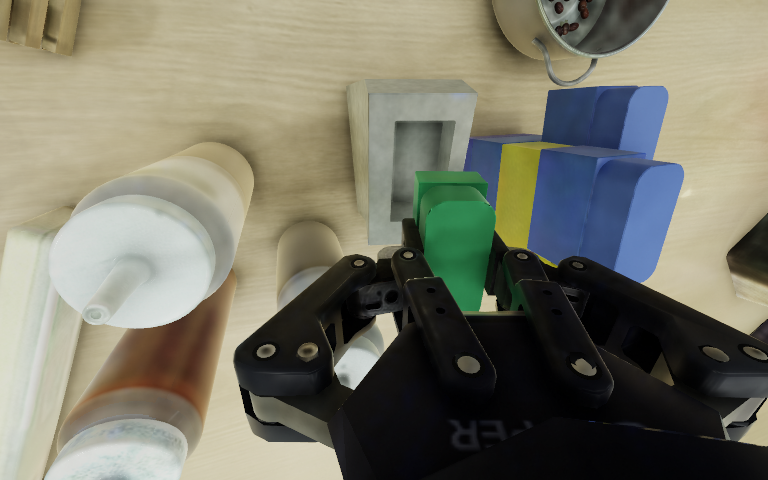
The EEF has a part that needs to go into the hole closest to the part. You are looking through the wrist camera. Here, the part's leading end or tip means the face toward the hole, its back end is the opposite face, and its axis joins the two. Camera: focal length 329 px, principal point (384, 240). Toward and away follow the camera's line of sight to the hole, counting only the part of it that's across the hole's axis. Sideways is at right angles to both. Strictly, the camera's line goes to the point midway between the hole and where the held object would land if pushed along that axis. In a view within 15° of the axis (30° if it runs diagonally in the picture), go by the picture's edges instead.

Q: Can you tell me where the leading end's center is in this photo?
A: (440, 229)
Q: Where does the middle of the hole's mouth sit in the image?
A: (419, 176)
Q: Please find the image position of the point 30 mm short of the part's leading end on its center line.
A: (451, 257)
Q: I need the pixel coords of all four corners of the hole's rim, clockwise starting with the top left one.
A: (394, 120), (456, 120), (439, 220), (390, 221)
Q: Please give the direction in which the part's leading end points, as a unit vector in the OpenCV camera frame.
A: [-0.01, -0.45, 0.89]
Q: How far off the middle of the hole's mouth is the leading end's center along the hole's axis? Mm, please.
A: 35 mm
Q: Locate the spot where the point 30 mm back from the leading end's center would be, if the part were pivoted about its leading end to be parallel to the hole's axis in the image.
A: (456, 267)
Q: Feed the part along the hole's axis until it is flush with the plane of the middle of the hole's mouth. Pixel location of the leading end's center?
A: (427, 195)
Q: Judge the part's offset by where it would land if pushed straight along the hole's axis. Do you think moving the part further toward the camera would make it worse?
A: No
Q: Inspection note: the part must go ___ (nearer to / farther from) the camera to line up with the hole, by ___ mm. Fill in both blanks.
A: Nearer to, 15 mm
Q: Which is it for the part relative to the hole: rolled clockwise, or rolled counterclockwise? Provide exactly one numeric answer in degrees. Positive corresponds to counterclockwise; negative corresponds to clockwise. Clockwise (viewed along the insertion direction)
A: 0
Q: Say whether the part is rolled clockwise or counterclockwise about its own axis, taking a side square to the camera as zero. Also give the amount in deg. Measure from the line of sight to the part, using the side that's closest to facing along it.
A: clockwise, 23 degrees
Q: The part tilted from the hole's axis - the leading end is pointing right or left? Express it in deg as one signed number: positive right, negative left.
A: 1
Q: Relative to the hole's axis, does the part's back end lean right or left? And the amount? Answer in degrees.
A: left, 1 degree
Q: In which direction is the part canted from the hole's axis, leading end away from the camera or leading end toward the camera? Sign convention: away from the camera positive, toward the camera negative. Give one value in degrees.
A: 13
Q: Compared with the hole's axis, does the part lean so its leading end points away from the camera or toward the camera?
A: away
